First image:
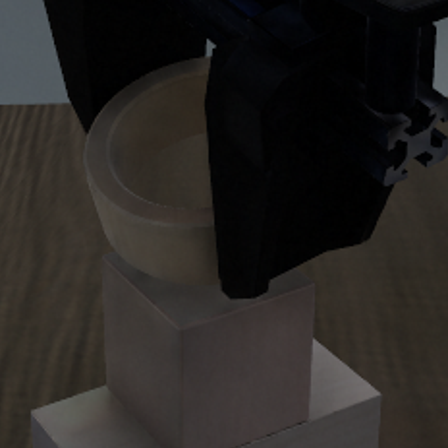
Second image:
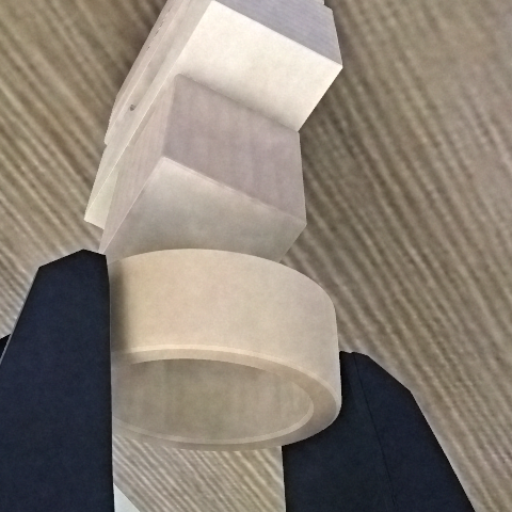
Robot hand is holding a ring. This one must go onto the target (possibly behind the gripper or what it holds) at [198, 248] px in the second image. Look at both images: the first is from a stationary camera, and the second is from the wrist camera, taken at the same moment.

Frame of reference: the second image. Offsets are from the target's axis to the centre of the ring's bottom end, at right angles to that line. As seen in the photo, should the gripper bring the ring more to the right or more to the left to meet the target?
It should bring it more to the left.
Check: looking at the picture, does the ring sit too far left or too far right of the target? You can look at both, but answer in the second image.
Too far right
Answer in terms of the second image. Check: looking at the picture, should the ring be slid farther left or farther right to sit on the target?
Farther left
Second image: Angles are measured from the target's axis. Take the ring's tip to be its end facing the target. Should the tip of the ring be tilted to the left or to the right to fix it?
The tip should be tilted to the right.
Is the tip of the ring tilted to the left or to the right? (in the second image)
The tip is tilted to the left.
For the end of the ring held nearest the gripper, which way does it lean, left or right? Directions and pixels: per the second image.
right
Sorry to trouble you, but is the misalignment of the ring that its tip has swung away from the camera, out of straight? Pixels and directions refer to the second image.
No
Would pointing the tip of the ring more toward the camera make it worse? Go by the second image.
Yes
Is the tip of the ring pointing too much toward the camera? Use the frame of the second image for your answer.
Yes
